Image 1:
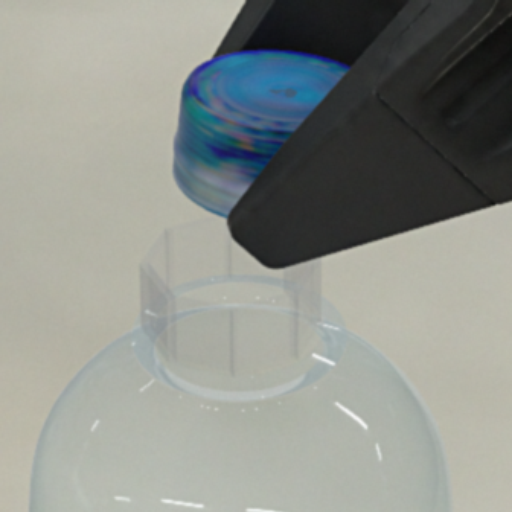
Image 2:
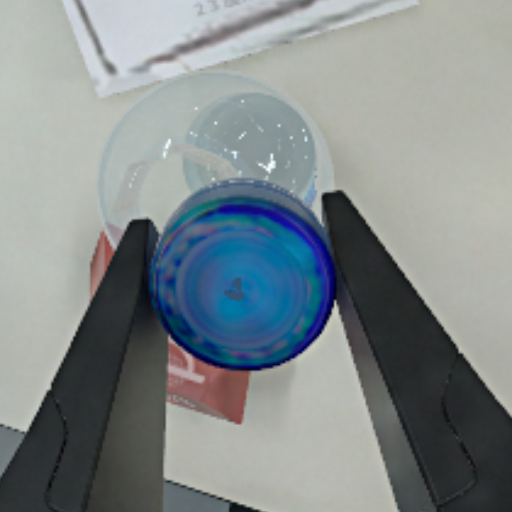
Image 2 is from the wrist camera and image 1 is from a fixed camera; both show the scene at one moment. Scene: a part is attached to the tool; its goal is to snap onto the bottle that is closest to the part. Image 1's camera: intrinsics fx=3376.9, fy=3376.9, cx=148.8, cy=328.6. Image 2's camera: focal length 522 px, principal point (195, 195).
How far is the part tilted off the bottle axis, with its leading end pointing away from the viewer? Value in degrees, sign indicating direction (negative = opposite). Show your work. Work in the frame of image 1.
If it were straight, the part would be seen about 58° from end-on
It's seen about 63° from end-on
Its tail end leans 63 - 58 = 5° away from the viewer, so its leading end points toward the viewer
=> -5
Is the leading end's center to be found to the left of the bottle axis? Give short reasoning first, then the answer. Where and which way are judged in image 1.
Leading end at (276, 180), bottle at (230, 260)
Gap along the axis ≈ 5.0 mm
Pushed straight on, it lands at (276, 207)
Its miss has a component of 45.6 px to the right
Scale that way ≈ 6.5 px/mm
Offset = 45.6 / 6.5 = 7.0 mm
=> No
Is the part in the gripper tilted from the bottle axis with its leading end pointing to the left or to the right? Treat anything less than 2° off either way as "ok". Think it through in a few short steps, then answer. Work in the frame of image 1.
Leading end at (276, 180)
10 mm back along its center line: (282, 123)
If it were straight, that would be at (276, 125)
The difference has a component of 6.1 px to the right
At about 6.52 px/mm, that's 6.1 / 6.52 = 0.9 mm
Its tail end leans asin(0.9 / 10) = 5° that way, so its leading end points to the left
=> Left
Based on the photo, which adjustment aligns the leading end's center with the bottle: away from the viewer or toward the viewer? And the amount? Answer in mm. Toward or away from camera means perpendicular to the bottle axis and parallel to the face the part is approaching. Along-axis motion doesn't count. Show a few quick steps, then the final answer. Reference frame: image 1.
Image 1: leading end at (276, 180), bottle at (230, 260)
Image 2: leading end at (243, 257), bottle at (175, 212)
Let g be the gap along the axis, d the offset away from image 1's camera, and s the offset to the right in image 1
s ≈ 7.0 mm
In image 1 it looks 12.3 mm out along the axis: 0.83 g + 0.55 d = 12.3
In image 2 it looks -5.1 mm out along the axis: 0.3 g - 0.73 d + 0.62 s = -5.1
Solving: g = 4.9 mm, d = 15.0 mm
=> Toward, 15.0 mm
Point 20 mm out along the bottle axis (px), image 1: (229, 148)
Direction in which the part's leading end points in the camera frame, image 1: [-0.07, 0.86, 0.50]
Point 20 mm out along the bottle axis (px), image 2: (147, 234)
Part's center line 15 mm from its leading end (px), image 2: (240, 290)
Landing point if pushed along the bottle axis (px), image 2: (246, 251)
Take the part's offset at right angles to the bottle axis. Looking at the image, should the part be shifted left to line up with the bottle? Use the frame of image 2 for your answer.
Yes
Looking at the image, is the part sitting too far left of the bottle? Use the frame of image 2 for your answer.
No
